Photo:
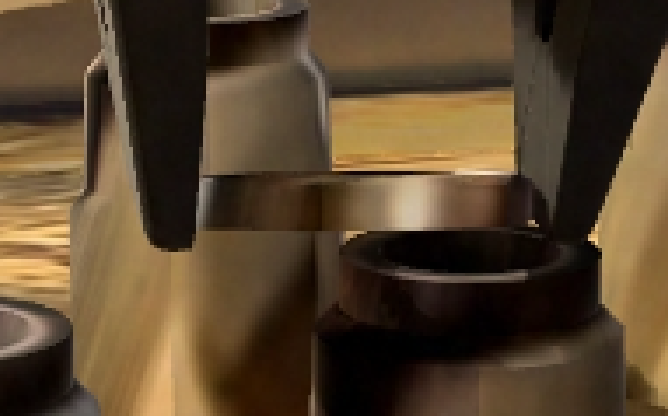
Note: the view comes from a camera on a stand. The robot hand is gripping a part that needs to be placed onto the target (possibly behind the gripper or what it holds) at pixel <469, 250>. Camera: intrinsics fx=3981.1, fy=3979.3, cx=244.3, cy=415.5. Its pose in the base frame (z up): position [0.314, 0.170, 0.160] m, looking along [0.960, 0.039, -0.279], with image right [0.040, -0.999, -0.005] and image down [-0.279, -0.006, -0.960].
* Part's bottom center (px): (361, 224)
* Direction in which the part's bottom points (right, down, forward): [0.01, 1.00, 0.08]
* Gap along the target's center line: 4.1 mm
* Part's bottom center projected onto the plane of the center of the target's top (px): (361, 275)

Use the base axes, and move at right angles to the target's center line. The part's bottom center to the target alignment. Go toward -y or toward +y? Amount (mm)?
8.6 mm -y

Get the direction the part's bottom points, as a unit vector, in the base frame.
[-0.20, -0.02, -0.98]

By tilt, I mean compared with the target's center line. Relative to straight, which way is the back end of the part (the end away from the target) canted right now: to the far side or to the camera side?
Far side

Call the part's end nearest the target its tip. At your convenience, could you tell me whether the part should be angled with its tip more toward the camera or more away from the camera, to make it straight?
Away

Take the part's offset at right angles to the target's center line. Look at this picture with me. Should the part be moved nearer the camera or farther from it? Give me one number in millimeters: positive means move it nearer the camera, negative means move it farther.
-8.4 mm

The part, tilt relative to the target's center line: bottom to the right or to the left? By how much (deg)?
1° right

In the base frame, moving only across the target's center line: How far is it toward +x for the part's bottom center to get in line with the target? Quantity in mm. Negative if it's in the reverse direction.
8.4

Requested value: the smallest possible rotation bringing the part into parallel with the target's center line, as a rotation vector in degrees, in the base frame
[1, -12, 0]

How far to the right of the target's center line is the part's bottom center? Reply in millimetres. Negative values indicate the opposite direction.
-8.6

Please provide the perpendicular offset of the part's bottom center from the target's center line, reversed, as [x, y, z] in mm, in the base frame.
[8.4, -8.6, 0.0]
